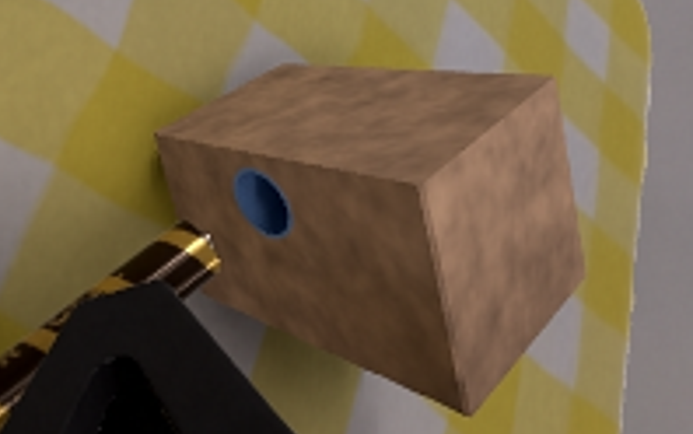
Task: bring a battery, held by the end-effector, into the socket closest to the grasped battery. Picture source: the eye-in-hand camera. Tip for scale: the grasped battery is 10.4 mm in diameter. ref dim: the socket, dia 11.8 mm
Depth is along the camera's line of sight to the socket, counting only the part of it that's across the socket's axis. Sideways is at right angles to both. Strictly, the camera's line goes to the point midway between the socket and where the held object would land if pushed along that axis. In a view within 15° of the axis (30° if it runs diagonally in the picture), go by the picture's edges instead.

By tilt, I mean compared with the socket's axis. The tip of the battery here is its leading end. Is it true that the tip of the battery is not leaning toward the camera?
No
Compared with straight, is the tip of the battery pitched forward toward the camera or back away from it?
The tip is pitched forward toward the camera.
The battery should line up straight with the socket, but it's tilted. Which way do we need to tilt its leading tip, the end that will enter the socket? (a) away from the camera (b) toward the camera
a
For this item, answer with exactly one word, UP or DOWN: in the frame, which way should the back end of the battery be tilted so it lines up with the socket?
UP
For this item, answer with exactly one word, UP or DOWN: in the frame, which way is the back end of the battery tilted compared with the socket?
DOWN
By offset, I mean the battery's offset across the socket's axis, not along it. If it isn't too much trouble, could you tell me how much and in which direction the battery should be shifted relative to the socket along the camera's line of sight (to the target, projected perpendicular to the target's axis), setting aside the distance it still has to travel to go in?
1.6 mm toward the camera
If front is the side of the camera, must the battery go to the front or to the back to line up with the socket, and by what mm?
To the front, 1.6 mm.
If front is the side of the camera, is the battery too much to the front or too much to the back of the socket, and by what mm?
Too much to the back, 1.6 mm.
